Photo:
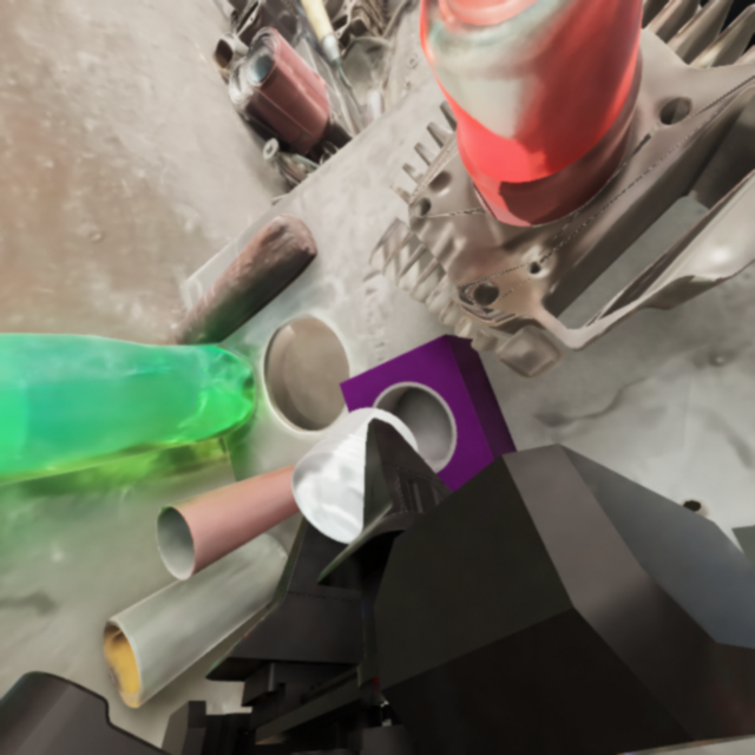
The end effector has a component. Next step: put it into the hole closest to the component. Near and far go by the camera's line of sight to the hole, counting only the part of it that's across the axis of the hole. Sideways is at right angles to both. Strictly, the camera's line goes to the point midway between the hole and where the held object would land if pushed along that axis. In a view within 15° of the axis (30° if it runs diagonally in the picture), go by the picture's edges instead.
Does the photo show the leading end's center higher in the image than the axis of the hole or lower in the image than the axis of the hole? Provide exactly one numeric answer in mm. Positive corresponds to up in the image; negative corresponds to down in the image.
-1.3
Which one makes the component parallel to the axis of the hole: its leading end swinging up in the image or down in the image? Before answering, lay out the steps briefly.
Leading end at (376, 447)
30 mm back along its center line: (351, 482)
If it were straight, that would be at (339, 463)
The difference has a component of 22.3 px down in the image
At about 2.38 px/mm, that's 22.3 / 2.38 = 9.4 mm
Its tail end leans asin(9.4 / 30) = 18° that way, so its leading end points up in the image
So: down
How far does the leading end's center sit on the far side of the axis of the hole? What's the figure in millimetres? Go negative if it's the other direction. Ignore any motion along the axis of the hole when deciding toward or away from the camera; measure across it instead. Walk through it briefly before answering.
Leading end at (376, 447), hole at (409, 430)
Gap along the axis ≈ 13.6 mm
Pushed straight in, it lands at (389, 441)
Its miss has a component of 23.3 px farther from the camera
Scale that way ≈ 1.62 px/mm
Offset = 23.3 / 1.62 = 14.4 mm
So: 14.4
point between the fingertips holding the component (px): (351, 456)
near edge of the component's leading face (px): (412, 431)
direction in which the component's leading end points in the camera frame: [0.36, -0.33, 0.88]
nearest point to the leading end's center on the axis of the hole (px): (397, 435)
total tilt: 18°
